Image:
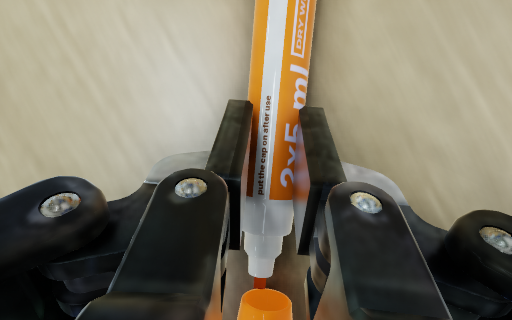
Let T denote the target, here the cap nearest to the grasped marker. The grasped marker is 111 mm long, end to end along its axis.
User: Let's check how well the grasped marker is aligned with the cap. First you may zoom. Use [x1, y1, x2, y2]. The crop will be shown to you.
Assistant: [190, 170, 340, 320]
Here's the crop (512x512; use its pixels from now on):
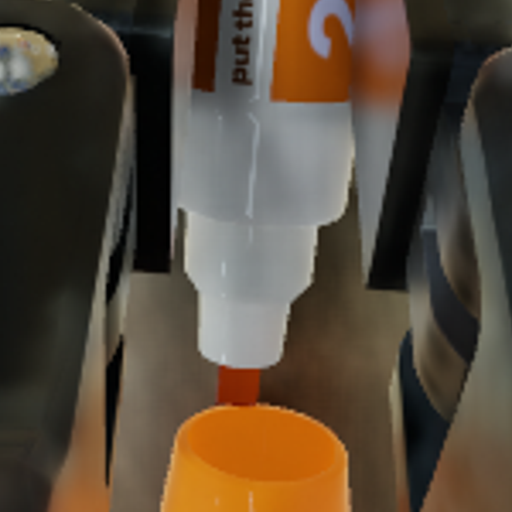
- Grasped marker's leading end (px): (233, 413)
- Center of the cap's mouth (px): (261, 442)
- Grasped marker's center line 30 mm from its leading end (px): (264, 79)
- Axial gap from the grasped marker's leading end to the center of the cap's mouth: 1.3 mm
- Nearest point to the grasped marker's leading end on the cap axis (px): (263, 427)
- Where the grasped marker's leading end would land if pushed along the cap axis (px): (232, 428)

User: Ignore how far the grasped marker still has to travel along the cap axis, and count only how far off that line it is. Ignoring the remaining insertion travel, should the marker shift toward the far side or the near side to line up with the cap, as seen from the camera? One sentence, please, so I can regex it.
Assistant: It should shift toward the near side.

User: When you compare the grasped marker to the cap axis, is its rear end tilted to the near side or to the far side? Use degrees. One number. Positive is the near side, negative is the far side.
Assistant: 0

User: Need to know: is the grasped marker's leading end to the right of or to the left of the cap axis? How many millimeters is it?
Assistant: Left, 2.7 mm

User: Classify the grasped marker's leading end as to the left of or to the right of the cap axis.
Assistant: Left
